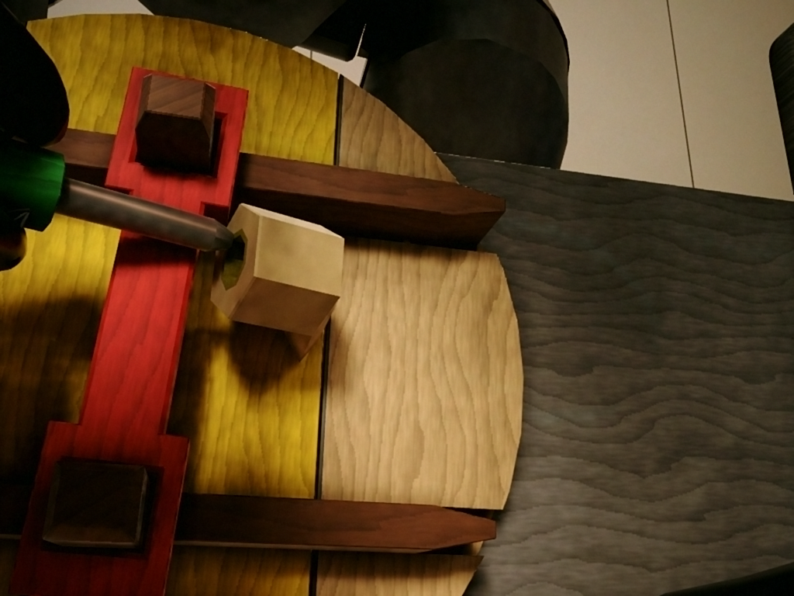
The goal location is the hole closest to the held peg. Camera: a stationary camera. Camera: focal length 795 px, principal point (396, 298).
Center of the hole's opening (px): (233, 259)
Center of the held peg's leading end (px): (230, 240)
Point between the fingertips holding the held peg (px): (18, 188)
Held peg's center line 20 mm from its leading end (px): (144, 217)
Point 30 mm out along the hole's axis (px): (97, 226)
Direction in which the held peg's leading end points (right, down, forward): [0.81, 0.21, 0.55]
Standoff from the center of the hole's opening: 0.4 mm
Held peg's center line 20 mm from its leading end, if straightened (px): (143, 218)
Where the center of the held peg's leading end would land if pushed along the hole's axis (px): (232, 241)

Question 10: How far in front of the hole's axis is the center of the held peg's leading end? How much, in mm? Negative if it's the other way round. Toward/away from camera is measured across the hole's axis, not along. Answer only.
-4.0

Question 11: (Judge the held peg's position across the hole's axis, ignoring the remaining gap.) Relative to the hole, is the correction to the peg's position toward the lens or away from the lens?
Toward the lens

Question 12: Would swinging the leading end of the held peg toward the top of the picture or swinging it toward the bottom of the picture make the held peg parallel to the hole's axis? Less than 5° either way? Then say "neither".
neither
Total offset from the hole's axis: 5.6 mm
